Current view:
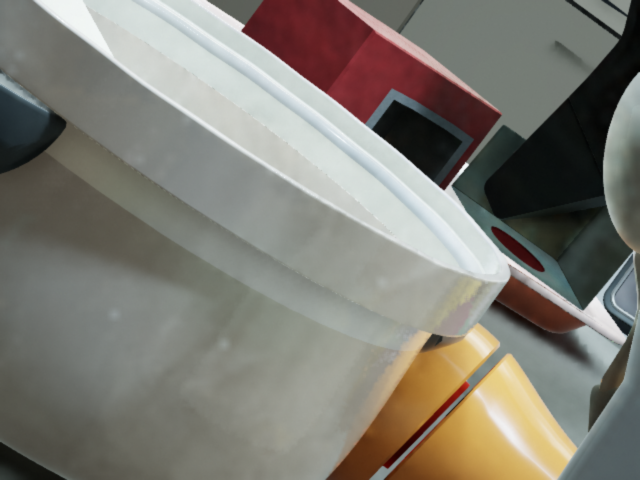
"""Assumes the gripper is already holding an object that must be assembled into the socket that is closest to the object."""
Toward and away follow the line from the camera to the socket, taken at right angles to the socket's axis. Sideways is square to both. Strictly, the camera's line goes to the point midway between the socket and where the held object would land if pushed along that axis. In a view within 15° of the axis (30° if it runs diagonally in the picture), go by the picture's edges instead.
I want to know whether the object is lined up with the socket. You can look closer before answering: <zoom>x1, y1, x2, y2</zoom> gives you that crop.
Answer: <zoom>260, 0, 640, 380</zoom>
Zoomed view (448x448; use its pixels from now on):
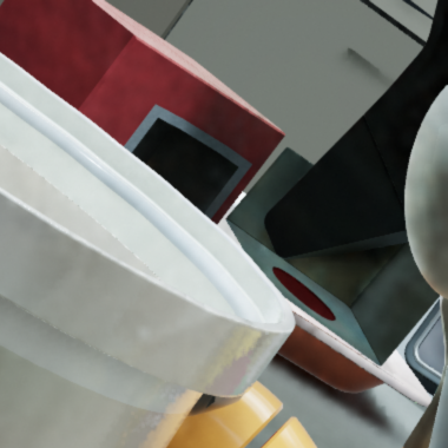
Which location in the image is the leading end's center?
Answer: [273, 214]
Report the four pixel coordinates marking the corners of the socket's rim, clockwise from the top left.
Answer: [159, 116], [239, 165], [180, 244], [97, 198]
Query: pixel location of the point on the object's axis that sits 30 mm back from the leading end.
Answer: [372, 285]
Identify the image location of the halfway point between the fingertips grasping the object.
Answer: [307, 262]
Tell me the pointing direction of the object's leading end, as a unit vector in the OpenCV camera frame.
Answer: [-0.71, -0.54, 0.46]
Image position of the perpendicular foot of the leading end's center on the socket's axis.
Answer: [256, 254]
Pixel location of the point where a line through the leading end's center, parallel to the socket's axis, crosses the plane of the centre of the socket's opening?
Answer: [185, 142]
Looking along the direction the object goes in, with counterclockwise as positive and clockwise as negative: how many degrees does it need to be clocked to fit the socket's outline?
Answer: 13.9°
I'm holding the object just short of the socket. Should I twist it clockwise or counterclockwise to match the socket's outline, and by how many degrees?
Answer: Counterclockwise, 13.9 degrees.
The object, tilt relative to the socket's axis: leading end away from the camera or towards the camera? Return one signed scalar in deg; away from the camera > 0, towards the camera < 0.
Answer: -6.9
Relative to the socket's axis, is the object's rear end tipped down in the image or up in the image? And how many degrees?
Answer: up, 3.9°
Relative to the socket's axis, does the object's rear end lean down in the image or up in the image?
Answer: up
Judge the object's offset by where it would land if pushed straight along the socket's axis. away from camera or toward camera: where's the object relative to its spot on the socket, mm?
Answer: toward camera, 6 mm
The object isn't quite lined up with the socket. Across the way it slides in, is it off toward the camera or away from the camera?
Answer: toward
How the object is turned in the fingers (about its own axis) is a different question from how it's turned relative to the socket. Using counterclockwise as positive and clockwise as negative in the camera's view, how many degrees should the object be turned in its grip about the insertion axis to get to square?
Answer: +13.8°
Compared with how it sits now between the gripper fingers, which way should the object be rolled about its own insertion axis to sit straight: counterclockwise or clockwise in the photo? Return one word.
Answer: counterclockwise
